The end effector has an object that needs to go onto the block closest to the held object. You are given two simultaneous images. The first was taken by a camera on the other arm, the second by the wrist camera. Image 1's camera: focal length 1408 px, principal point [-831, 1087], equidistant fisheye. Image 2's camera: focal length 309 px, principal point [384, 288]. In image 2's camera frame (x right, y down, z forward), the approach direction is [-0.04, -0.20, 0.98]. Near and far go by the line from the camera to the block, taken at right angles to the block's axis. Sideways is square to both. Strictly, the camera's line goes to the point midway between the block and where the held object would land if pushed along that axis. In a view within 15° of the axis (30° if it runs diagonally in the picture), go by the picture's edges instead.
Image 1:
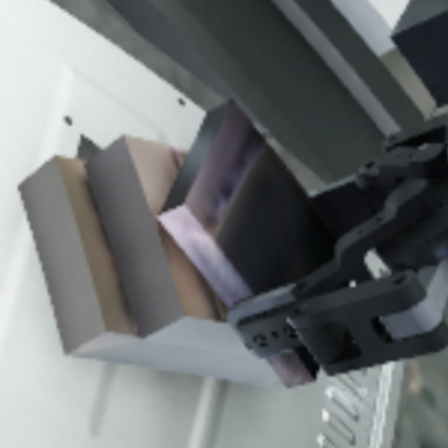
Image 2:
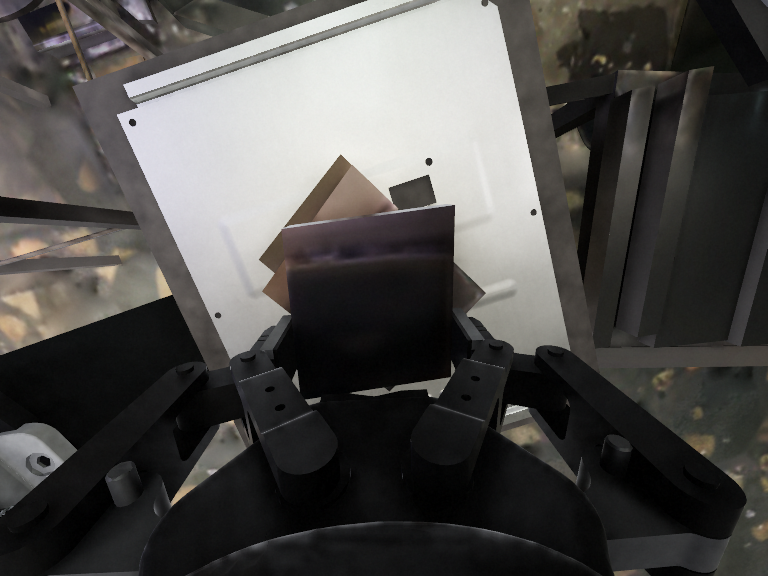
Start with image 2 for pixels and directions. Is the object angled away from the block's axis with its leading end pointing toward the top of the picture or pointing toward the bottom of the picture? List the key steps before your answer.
Leading end at [371, 299]
10 mm back along its center line: [371, 306]
If it were straight, that would be at [371, 304]
The difference has a component of 1.8 px toward the bottom of the picture
At about 2.1 px/mm, that's 1.8 / 2.1 = 0.9 mm
Its back end leans asin(0.9 / 10) = 5° that way, so its leading end points toward the top of the picture
Answer: Up

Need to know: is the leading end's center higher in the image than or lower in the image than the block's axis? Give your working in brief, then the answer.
Leading end at [371, 299], block at [371, 288]
Gap along the axis ≈ 4.1 mm
Pushed straight on, it lands at [371, 297]
Its miss has a component of 9.4 px toward the bottom of the picture
Scale that way ≈ 1.94 px/mm
Offset = 9.4 / 1.94 = 4.8 mm
Answer: Lower

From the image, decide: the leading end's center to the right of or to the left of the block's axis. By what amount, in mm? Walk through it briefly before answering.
Leading end at [371, 299], block at [371, 288]
Gap along the axis ≈ 4.1 mm
Pushed straight on, it lands at [371, 297]
Its miss has a component of 0.7 px left
Scale that way ≈ 1.99 px/mm
Offset = 0.7 / 1.99 = 0.4 mm
Answer: Left, 0.4 mm

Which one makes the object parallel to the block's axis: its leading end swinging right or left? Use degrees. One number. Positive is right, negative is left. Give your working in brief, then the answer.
Leading end at [371, 299]
10 mm back along its center line: [371, 306]
If it were straight, that would be at [371, 304]
The difference has a component of 0.2 px right
At about 2.17 px/mm, that's 0.2 / 2.17 = 0.1 mm
Its back end leans asin(0.1 / 10) = 1° that way, so its leading end points left
Answer: 1
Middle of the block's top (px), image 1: [235, 240]
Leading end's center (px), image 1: [249, 246]
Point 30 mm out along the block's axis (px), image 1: [282, 213]
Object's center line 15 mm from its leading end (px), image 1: [275, 236]
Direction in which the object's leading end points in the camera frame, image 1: [-0.05, -0.19, 0.98]
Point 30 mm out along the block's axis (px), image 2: [371, 303]
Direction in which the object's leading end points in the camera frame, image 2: [-0.04, -0.29, 0.96]
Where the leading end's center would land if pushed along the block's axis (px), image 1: [243, 250]
